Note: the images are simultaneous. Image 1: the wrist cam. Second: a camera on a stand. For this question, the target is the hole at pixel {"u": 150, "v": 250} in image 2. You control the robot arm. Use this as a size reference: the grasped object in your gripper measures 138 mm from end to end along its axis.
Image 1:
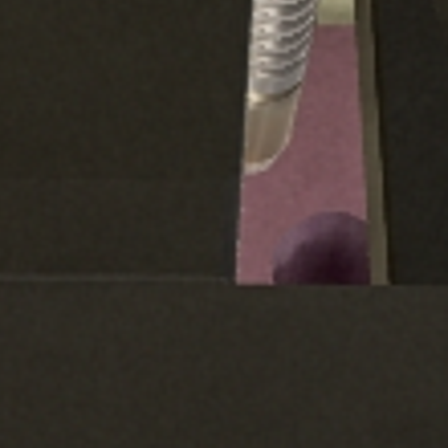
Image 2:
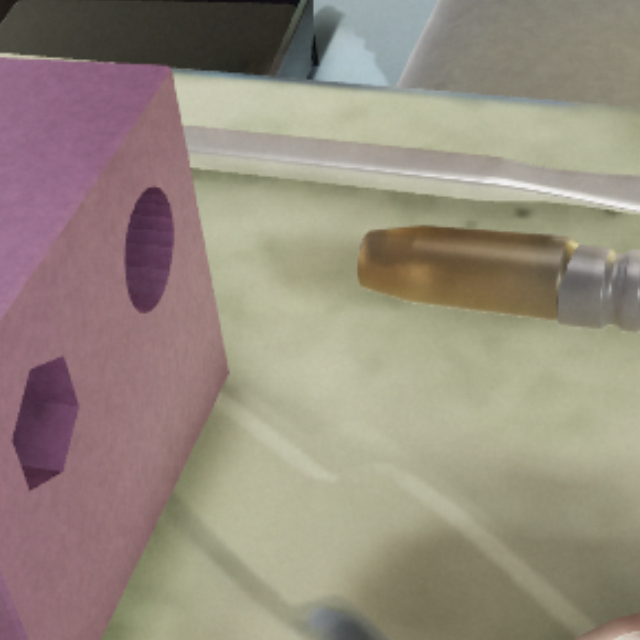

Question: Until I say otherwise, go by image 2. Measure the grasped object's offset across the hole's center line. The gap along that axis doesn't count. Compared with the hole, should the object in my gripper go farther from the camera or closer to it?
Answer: It should go closer to the camera.
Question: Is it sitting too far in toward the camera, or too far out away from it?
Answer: Too far out away from it
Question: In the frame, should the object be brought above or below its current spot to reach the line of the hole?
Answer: Below
